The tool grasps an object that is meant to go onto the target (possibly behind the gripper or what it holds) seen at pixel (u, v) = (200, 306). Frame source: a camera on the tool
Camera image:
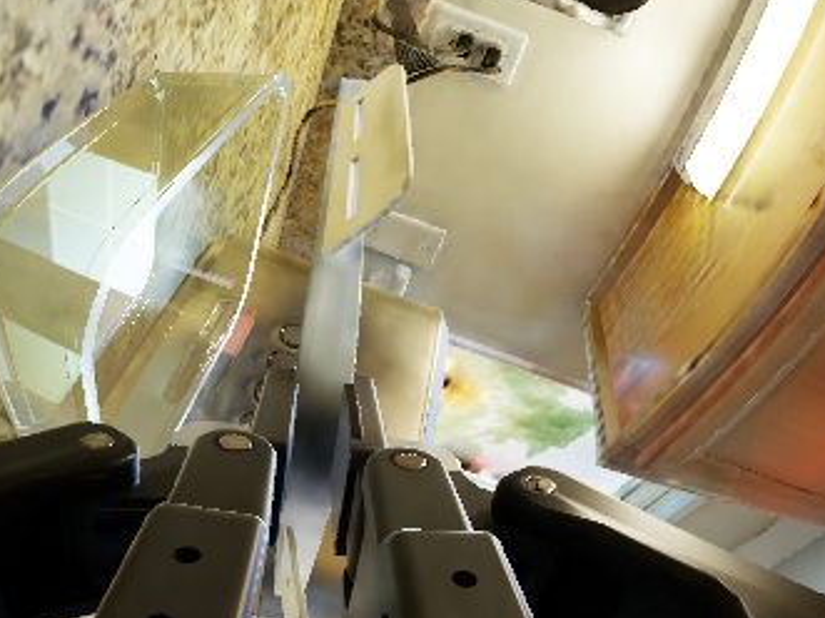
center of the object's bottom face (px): (308, 346)
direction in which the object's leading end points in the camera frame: [-0.99, -0.12, 0.05]
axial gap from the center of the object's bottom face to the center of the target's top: 0.0468 m
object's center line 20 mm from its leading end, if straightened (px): (354, 364)
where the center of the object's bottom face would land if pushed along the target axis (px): (201, 305)

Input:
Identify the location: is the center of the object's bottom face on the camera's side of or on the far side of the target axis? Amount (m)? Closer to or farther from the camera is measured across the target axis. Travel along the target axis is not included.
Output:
Can't tell exactly from this view: somewhere between 0.0110 m to the camera's side and 0.0080 m to the far side. A closer look or another angle would help.
